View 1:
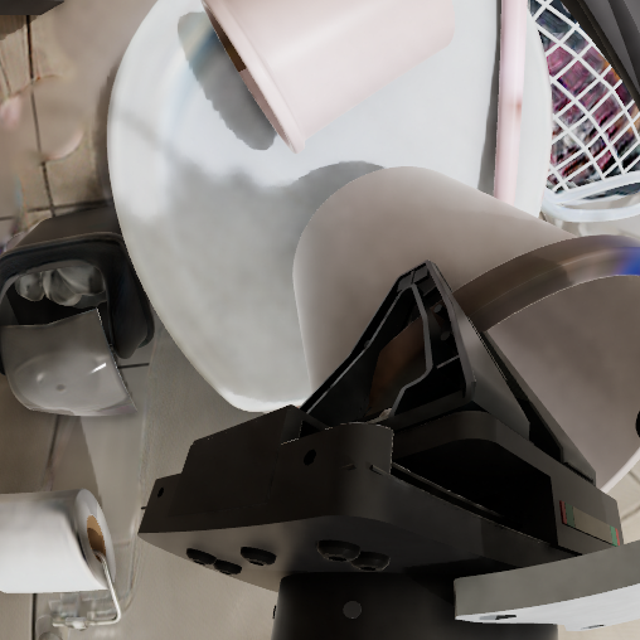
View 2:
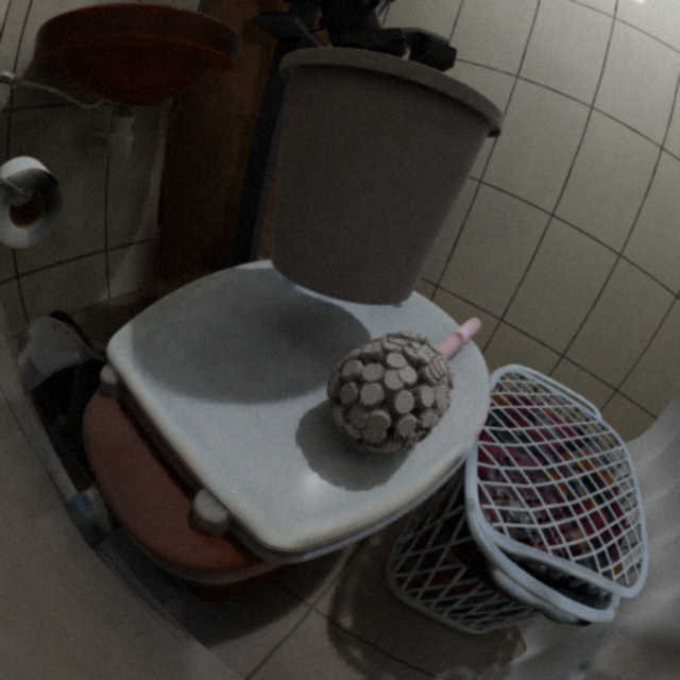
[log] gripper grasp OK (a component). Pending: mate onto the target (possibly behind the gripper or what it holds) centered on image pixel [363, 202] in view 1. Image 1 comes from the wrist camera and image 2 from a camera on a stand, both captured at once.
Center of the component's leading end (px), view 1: [394, 264]
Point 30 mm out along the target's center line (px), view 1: [376, 216]
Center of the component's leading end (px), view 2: [342, 269]
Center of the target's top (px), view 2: [336, 321]
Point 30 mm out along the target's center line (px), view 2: [343, 297]
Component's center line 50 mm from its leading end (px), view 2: [356, 218]
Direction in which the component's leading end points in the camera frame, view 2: [-0.24, 0.81, 0.53]
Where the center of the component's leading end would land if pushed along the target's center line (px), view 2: [325, 327]
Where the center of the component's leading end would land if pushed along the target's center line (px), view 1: [364, 226]
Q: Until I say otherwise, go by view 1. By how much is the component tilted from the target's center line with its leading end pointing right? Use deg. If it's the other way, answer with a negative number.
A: +1
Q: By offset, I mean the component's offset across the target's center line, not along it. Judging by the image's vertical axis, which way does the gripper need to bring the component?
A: Up
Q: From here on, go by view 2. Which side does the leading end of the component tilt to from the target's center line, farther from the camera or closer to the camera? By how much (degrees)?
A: 0 degrees
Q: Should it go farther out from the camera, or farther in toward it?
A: Farther out from the camera, 18.1 mm.
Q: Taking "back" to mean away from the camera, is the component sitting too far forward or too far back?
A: too far forward
